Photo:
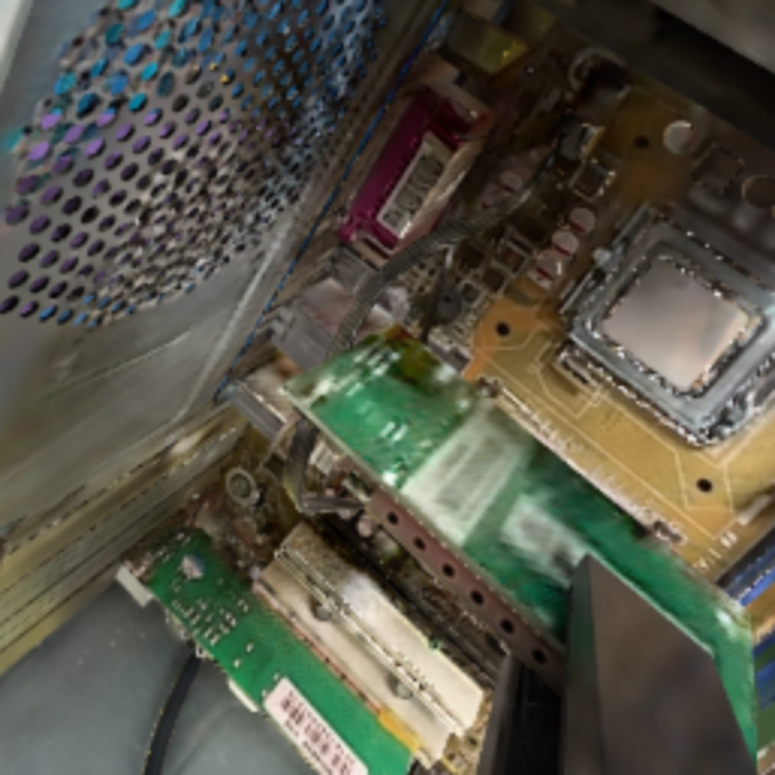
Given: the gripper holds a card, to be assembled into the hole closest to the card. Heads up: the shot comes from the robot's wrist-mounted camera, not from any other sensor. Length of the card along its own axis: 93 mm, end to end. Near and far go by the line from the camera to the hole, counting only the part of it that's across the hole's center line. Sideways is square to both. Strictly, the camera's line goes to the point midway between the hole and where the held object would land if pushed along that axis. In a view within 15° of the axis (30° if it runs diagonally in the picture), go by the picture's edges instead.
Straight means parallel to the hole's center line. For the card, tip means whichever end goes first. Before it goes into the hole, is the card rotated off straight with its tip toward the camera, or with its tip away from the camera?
It's rotated with its tip away from the camera.

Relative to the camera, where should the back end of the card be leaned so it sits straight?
Away from the camera

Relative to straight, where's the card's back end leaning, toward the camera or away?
It's leaning toward the camera.

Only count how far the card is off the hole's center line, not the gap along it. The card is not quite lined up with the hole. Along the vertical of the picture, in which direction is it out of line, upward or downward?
Upward
